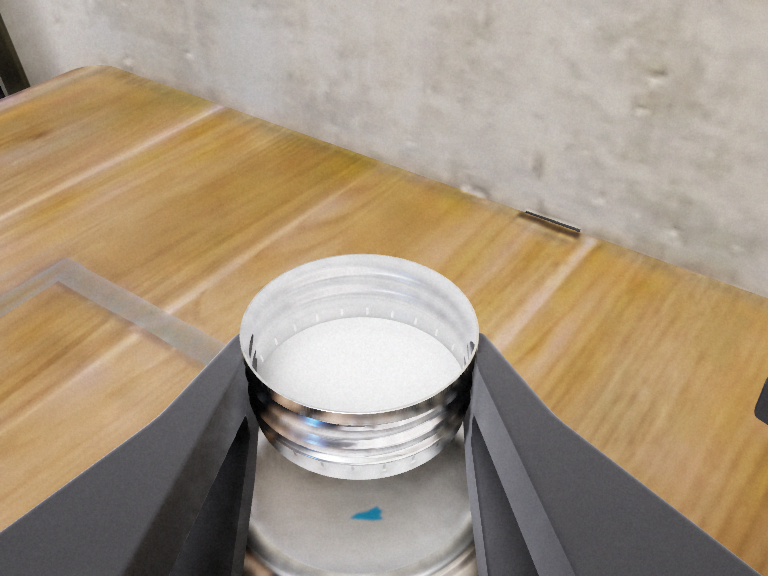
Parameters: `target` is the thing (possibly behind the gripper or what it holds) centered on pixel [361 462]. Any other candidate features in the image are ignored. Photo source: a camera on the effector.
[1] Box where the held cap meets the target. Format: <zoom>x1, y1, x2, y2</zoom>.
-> <zoom>190, 156, 610, 576</zoom>
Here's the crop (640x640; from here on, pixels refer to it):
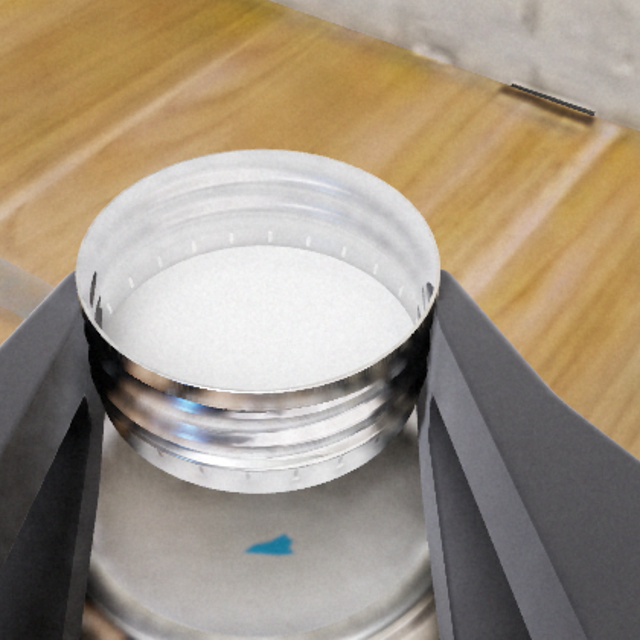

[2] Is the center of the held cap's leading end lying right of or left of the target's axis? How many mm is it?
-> right, 1 mm

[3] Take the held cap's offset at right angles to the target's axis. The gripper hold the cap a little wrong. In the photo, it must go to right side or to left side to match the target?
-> Left side

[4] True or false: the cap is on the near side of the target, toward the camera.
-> False
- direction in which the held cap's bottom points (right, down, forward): [0.00, 0.78, 0.63]
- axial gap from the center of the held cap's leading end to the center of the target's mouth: 15 mm
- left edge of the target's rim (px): [76, 479]
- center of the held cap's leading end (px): [260, 366]
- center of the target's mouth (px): [261, 467]

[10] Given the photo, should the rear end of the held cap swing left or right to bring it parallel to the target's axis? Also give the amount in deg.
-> left, 1.3°
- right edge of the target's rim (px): [443, 455]
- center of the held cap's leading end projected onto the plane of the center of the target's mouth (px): [265, 449]
